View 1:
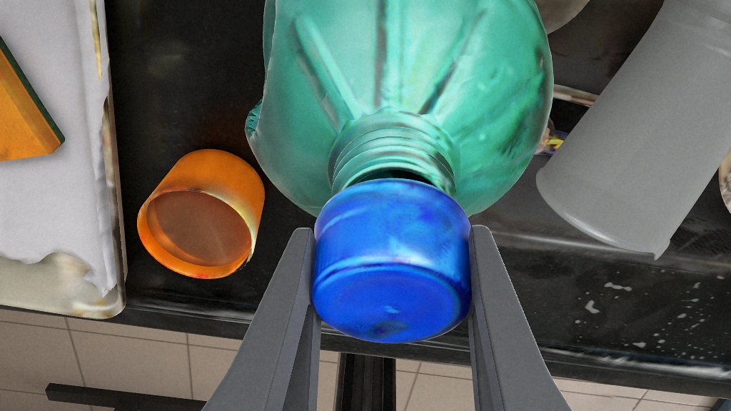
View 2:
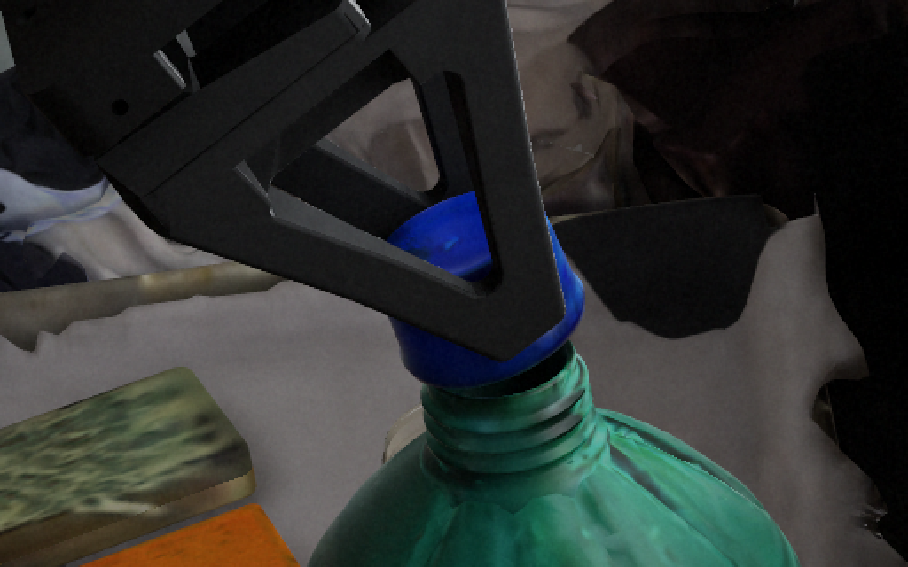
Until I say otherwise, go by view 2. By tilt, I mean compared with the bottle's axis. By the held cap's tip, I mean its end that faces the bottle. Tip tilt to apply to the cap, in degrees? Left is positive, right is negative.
+12°
